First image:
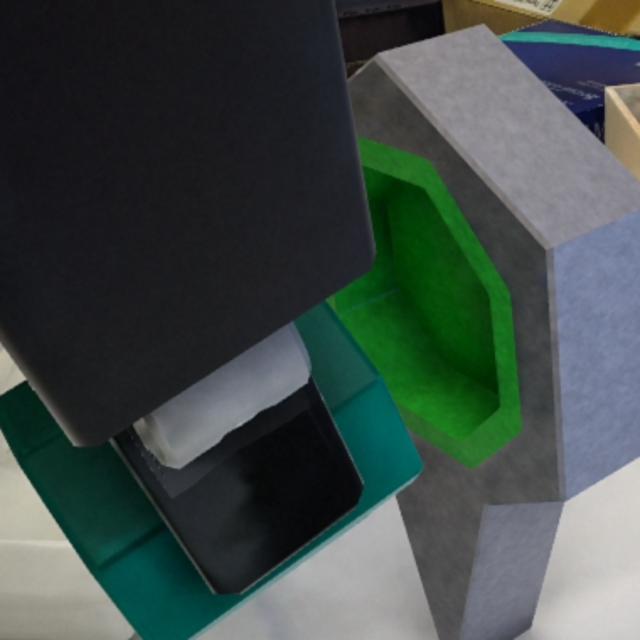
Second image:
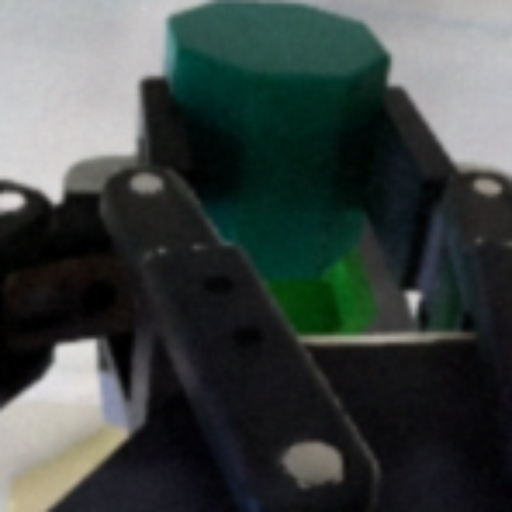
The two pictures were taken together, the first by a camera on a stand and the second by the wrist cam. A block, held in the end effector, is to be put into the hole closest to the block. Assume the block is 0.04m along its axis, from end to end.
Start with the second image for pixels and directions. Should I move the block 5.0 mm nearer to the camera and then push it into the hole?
No. Swing the block's back end 15° nearer to the camera, pivoting on its leading end. Then make that move, and slide it straight in.
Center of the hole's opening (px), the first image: (404, 306)
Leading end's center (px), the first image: (336, 365)
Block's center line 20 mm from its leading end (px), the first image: (213, 447)
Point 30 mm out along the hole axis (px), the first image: (216, 388)
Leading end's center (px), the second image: (256, 226)
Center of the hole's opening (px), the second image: (251, 284)
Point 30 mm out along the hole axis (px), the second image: (260, 177)
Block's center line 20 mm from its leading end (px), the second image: (267, 134)
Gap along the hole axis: 11.8 mm
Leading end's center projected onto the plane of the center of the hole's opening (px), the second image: (252, 265)
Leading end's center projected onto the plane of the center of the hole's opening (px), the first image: (404, 335)
